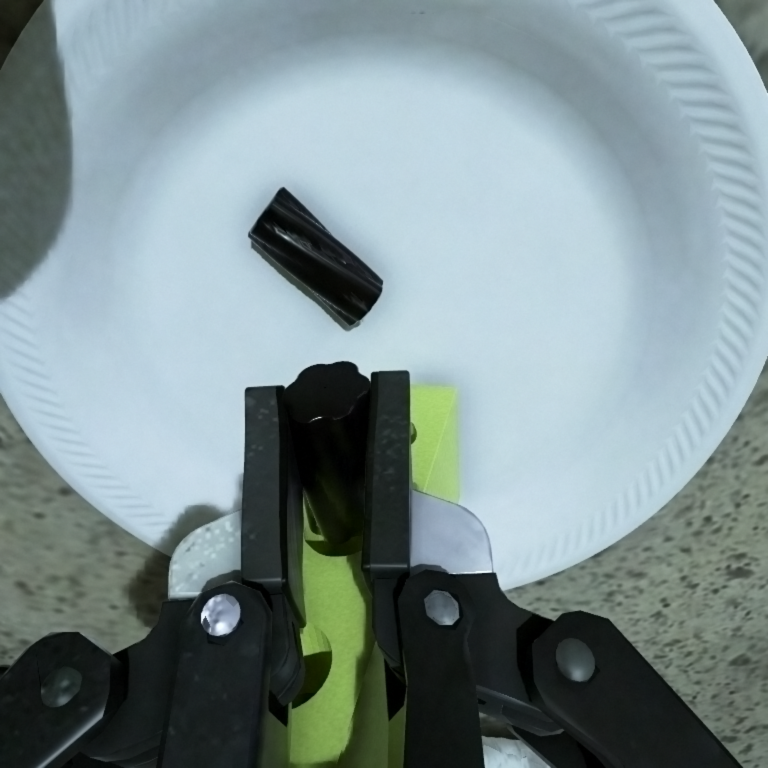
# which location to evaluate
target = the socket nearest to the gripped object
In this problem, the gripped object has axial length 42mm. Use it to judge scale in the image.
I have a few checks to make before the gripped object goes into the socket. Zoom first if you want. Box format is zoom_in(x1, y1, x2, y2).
zoom_in(170, 320, 490, 640)
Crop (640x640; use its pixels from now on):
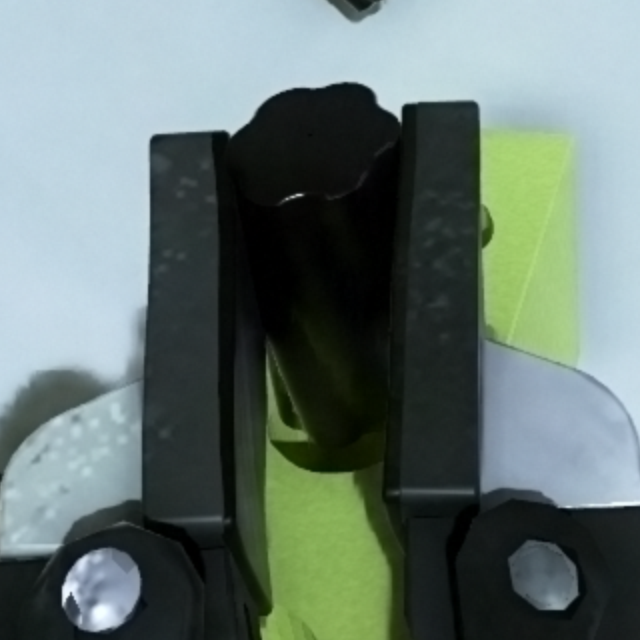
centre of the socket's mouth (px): (347, 410)
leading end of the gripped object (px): (348, 391)
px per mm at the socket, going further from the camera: 6.2
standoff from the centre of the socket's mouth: 3.0 mm
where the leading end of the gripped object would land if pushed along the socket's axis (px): (351, 410)
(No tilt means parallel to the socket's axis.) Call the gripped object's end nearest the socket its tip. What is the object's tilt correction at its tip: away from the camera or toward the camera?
The tip needs 13° toward the camera.
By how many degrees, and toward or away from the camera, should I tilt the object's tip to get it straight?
13 degrees, toward the camera.
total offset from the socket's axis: 0.5 mm
